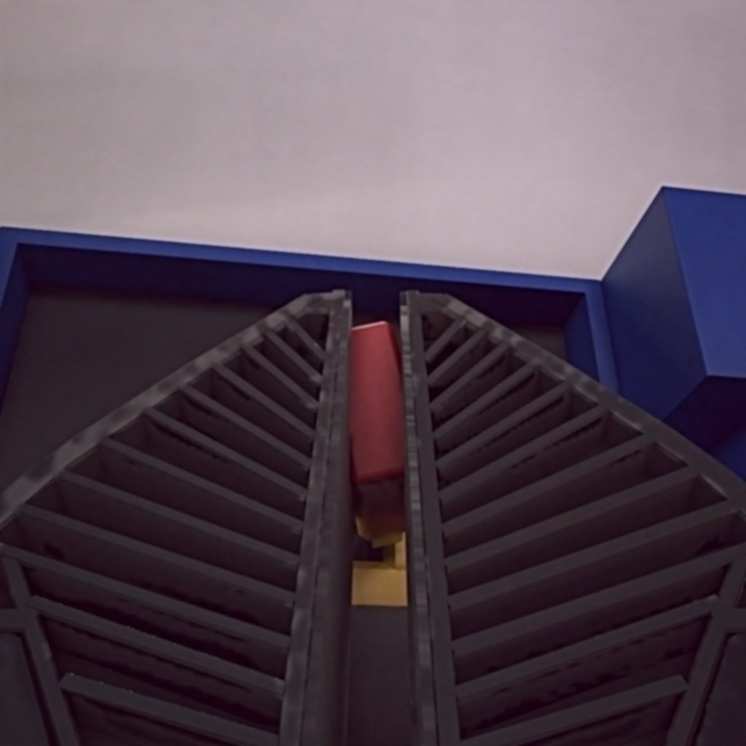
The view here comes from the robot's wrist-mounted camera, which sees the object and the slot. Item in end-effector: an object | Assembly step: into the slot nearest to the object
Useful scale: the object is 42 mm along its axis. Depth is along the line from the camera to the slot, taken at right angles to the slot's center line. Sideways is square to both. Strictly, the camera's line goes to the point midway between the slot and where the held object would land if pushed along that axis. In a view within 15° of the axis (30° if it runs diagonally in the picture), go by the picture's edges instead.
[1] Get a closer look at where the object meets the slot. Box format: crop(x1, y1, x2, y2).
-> crop(290, 340, 650, 700)
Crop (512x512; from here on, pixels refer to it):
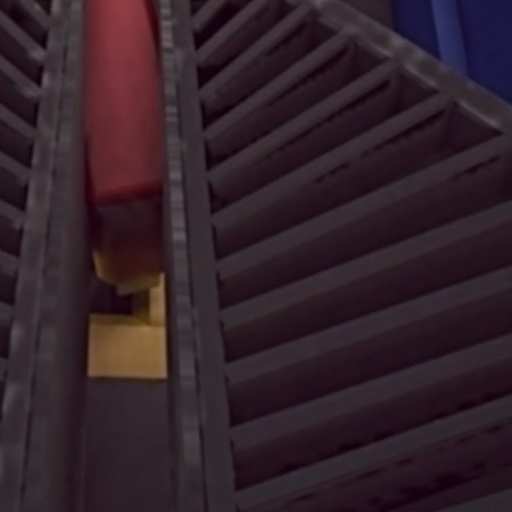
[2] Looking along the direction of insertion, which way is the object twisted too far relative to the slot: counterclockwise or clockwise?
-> counterclockwise
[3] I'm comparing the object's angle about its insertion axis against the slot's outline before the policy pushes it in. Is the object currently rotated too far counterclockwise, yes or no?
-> Yes.
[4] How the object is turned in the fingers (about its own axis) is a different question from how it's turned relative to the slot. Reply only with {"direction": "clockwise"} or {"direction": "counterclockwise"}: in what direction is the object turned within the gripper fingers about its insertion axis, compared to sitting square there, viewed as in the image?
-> {"direction": "counterclockwise"}
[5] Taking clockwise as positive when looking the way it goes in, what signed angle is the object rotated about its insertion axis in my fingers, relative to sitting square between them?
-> -12°
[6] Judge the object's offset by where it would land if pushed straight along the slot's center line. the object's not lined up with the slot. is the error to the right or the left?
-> to the right
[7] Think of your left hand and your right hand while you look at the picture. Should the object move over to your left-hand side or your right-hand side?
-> It should move over to the left-hand side.
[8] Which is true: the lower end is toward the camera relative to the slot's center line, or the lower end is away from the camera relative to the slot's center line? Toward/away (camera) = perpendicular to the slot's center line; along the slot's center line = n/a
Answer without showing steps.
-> Away
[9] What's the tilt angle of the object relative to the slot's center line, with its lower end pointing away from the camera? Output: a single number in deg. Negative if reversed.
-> +11
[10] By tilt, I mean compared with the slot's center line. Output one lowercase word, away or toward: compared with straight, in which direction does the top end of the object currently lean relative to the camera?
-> toward
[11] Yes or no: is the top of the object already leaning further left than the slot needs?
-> yes
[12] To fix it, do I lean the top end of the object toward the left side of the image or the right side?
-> Right side
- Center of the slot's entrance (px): [105, 247]
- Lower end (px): [126, 235]
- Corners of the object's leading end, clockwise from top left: [92, 185], [135, 175], [161, 286], [117, 296]
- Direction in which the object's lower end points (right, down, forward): [0.02, 0.39, 0.92]
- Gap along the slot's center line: 2.7 mm
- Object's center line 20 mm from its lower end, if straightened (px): [163, 148]
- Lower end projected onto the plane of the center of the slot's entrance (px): [122, 244]
